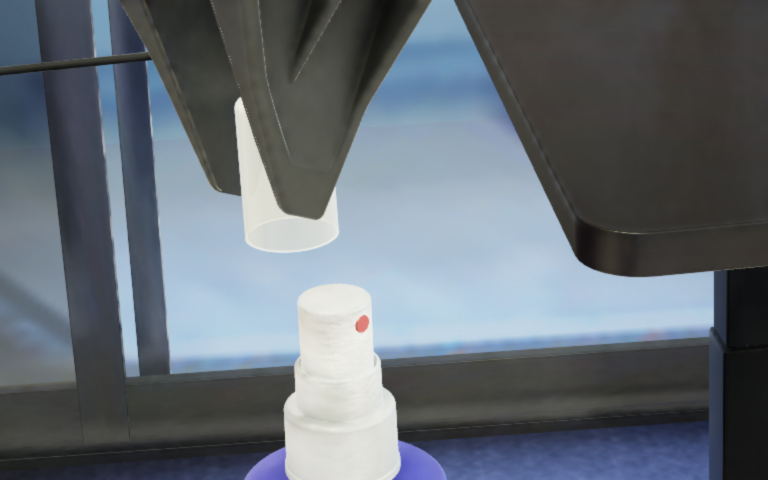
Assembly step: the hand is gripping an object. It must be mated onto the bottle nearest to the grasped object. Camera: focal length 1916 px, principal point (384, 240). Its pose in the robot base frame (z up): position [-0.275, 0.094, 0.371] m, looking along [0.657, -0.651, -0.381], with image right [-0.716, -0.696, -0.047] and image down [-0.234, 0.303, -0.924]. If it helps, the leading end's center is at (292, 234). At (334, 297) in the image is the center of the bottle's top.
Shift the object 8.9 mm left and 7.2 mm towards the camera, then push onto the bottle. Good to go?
Not yet. That move goes the wrong way. Shift the object 8.9 mm right and 7.2 mm towards the camera. Then push it straight on.
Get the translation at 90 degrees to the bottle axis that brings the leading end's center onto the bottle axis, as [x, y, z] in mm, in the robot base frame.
[-11.3, -1.7, 0.0]
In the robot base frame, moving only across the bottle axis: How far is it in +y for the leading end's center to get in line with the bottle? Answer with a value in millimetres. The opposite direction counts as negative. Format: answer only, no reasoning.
-1.7
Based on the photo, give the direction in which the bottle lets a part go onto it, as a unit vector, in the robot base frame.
[0.00, 0.00, -1.00]
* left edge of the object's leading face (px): (244, 238)
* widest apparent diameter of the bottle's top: 73 px
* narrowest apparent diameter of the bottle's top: 30 px
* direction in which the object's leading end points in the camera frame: [0.06, 0.92, 0.38]
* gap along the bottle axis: 13.6 mm
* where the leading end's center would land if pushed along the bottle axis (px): (295, 287)
